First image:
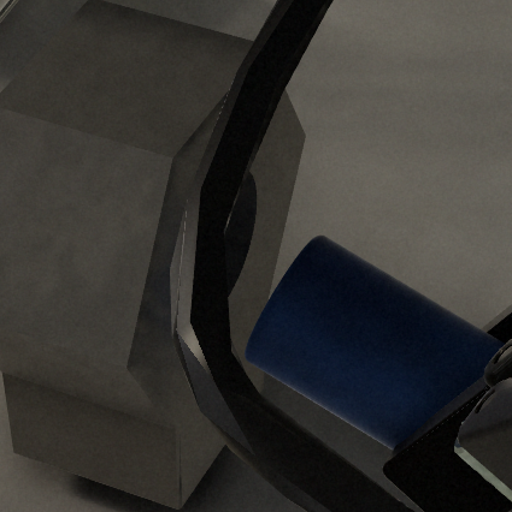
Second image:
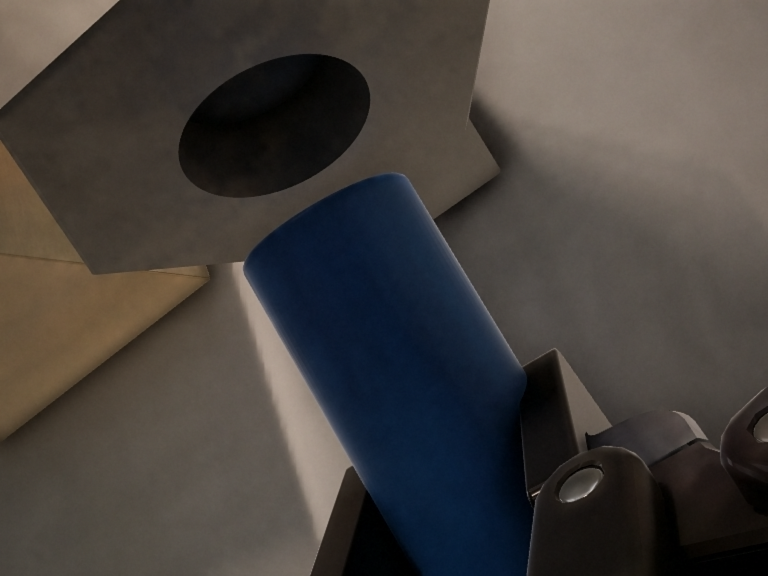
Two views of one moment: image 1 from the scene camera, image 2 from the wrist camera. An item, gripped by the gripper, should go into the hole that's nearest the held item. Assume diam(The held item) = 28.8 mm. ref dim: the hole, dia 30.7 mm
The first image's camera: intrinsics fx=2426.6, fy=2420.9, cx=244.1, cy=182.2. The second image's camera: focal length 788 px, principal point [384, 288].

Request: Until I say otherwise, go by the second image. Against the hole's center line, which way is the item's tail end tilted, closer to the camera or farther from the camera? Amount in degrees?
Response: 17 deg farther
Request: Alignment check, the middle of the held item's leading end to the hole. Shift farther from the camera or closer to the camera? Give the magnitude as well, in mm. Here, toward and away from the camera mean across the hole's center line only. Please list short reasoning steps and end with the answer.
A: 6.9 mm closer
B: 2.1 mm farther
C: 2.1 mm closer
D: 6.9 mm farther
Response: The second image: leading end at [323, 221], hole at [278, 132]
The first image: leading end at [281, 295], hole at [223, 244]
Let g be the gap along the axis, d the offset away from the second image's camera, and s the offset to the right in the second image
s ≈ 0.1 mm
In the second image it looks 14.9 mm out along the axis: 0.8 g + 0.59 d = 14.9
In the first image it looks 6.3 mm across the axis (down is positive): 0.92 d - 0.39 s = 6.3
Solving: g = 13.5 mm, d = 6.9 mm
Answer: A
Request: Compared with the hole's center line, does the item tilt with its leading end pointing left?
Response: Yes
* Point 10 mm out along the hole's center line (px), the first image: [270, 258]
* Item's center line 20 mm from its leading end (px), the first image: [368, 348]
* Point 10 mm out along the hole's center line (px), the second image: [303, 182]
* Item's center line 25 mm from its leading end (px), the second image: [406, 363]
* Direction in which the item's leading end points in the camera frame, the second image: [-0.51, -0.86, 0.10]
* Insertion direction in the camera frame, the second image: [-0.42, -0.82, 0.39]
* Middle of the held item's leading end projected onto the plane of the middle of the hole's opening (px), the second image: [290, 155]
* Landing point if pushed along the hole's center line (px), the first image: [219, 276]
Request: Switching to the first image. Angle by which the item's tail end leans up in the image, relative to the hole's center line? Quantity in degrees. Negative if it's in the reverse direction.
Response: -14
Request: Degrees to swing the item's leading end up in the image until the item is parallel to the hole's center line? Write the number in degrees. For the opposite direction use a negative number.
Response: -14
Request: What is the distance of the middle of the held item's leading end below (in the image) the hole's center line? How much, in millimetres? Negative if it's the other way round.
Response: 6.3
